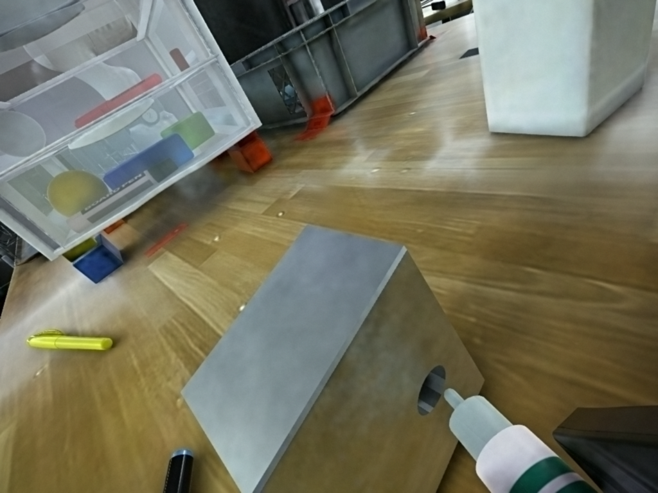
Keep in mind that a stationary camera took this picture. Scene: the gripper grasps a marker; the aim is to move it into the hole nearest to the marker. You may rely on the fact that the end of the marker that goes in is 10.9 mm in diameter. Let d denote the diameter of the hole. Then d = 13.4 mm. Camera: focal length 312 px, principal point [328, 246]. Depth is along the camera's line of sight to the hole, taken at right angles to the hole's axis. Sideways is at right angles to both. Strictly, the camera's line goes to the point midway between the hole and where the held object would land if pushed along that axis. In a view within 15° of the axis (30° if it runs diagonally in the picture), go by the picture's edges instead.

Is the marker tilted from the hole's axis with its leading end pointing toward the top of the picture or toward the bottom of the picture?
up
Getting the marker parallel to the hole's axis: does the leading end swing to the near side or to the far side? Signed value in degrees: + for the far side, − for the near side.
-15
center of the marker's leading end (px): [446, 390]
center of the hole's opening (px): [432, 390]
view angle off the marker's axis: 57°
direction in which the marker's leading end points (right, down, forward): [-0.33, -0.30, 0.90]
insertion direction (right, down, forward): [-0.66, -0.18, 0.73]
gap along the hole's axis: 2.8 mm
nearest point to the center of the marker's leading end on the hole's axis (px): [442, 395]
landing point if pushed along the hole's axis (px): [436, 385]
